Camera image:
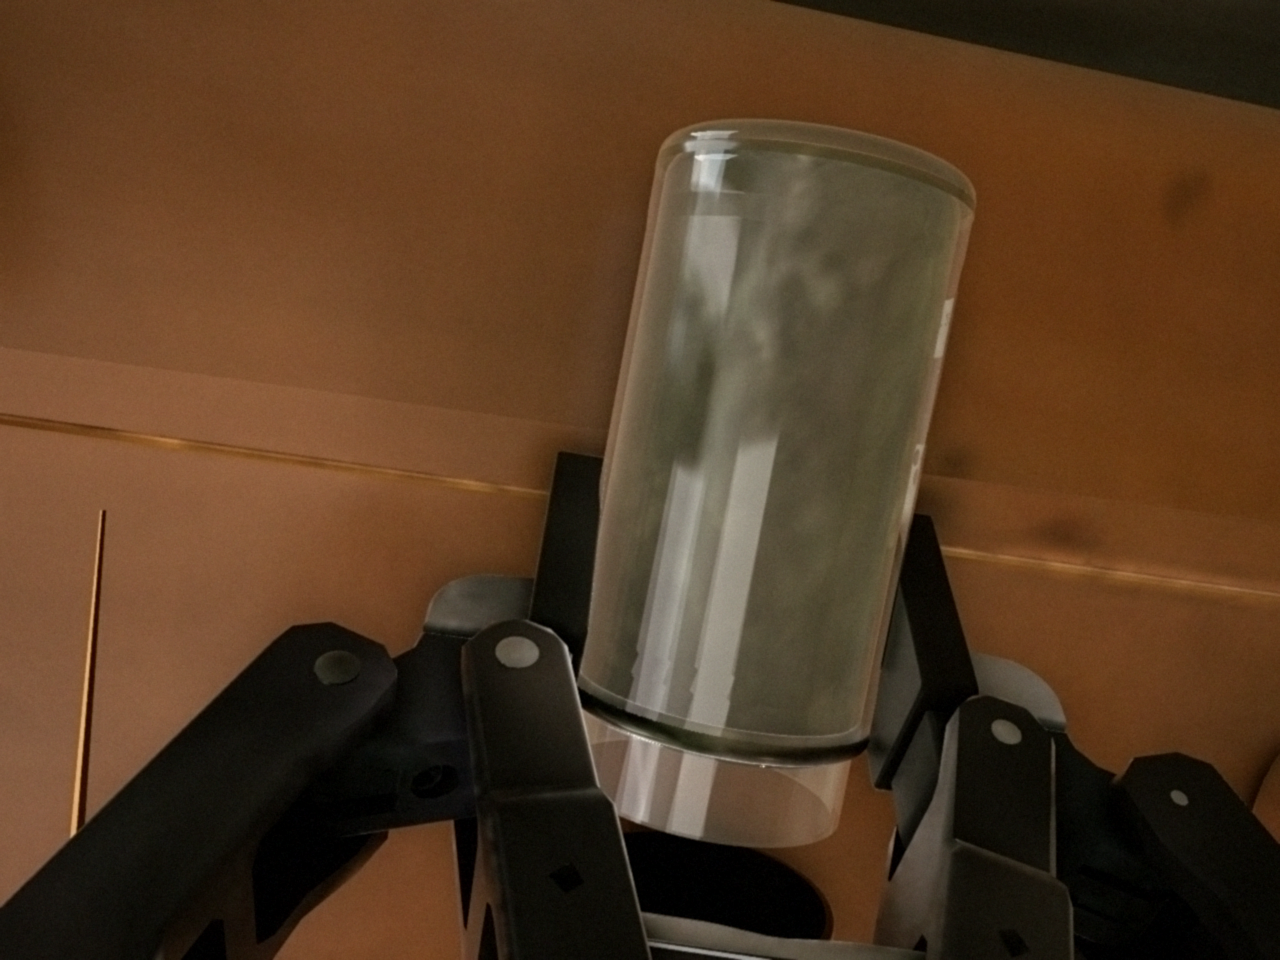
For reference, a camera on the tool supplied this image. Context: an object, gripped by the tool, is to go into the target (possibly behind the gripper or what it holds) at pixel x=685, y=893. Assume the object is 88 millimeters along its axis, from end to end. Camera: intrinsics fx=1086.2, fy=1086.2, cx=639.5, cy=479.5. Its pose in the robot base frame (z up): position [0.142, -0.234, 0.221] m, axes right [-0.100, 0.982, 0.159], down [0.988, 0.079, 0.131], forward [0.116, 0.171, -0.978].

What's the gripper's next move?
Tilt the object's rear end 4.5° left and 3.3° toward the camera, pivoting on its leading end. Move the object 6.7 mm away from the camera. Then slide it straight in.

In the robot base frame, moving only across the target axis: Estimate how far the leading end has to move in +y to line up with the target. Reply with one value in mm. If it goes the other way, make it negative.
+1.5

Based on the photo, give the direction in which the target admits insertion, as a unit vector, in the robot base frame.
[1.00, 0.00, 0.01]

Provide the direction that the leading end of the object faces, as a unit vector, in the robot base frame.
[1.00, -0.09, 0.04]

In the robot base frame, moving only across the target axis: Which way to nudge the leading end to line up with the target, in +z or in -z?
-z
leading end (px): (698, 786)
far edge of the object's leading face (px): (702, 745)
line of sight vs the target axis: 63.2°
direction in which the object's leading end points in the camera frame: [-0.18, 0.98, 0.06]
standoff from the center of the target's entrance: 19.5 mm
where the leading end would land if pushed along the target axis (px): (684, 916)
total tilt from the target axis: 5.6°
